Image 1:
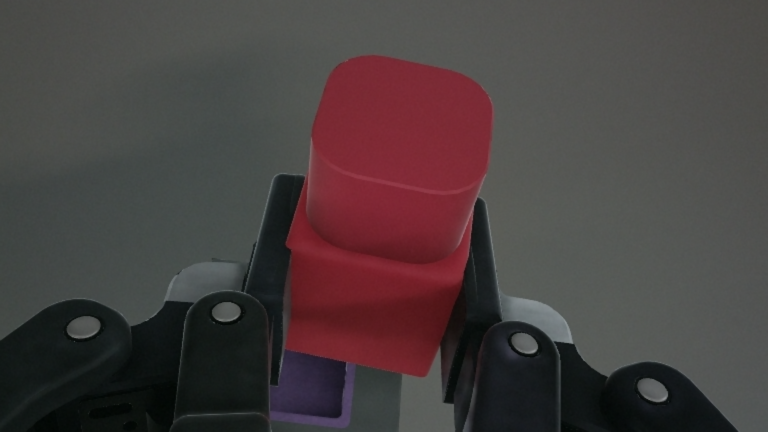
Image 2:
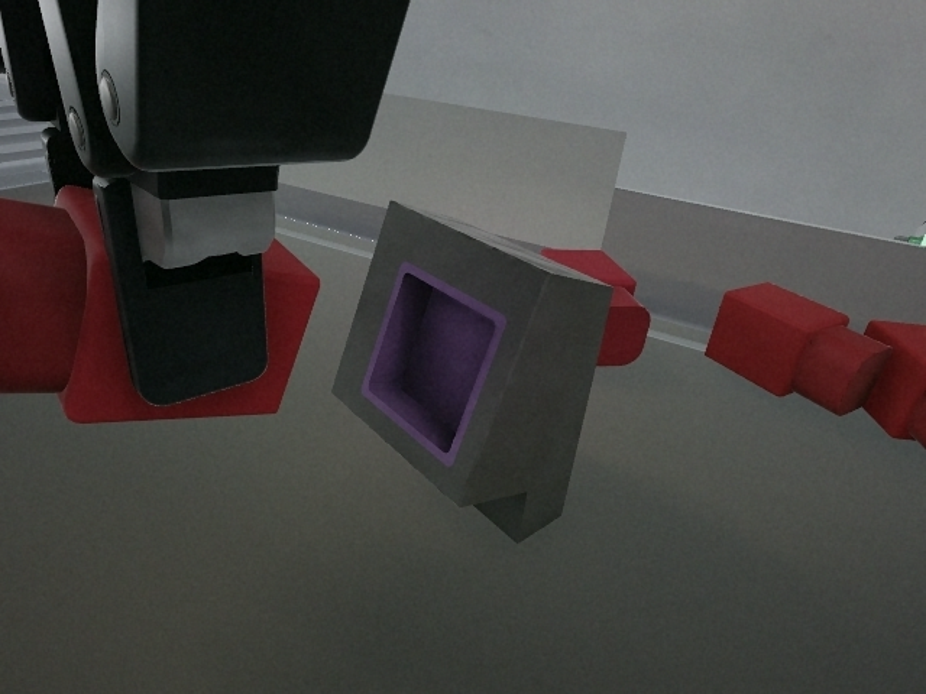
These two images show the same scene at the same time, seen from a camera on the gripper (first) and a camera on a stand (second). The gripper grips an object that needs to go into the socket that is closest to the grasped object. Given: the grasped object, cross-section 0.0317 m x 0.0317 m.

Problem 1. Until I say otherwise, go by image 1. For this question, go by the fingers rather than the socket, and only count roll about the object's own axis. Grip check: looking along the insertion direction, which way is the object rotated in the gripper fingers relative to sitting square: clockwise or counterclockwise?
Clockwise
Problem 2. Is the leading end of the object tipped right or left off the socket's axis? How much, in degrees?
1 deg left
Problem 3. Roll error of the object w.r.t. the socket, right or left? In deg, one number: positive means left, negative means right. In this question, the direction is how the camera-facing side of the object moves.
5
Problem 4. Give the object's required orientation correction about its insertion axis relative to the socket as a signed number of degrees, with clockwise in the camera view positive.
-5°
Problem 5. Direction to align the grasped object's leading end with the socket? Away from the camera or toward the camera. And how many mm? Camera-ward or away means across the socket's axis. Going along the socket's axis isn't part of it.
1.8 mm away
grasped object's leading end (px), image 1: (366, 300)
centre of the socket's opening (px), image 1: (284, 349)
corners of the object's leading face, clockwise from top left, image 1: (313, 229), (444, 256), (427, 379), (279, 348)
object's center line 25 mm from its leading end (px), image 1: (380, 235)
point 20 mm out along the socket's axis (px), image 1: (285, 312)
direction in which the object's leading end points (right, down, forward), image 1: [-0.13, 0.60, 0.79]
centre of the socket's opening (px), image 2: (425, 359)
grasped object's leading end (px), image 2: (266, 314)
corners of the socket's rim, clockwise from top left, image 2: (405, 270), (497, 323), (447, 455), (366, 388)
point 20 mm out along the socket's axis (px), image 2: (358, 357)
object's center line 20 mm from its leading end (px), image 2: (170, 307)
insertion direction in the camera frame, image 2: [0.68, 0.04, 0.74]
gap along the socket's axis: 32.7 mm
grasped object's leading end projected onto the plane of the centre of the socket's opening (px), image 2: (382, 324)
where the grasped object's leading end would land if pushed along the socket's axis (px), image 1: (354, 362)
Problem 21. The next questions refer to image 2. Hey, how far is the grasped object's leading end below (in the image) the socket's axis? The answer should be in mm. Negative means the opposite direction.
-8.1
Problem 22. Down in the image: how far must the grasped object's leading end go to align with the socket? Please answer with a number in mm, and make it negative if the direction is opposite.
8.1
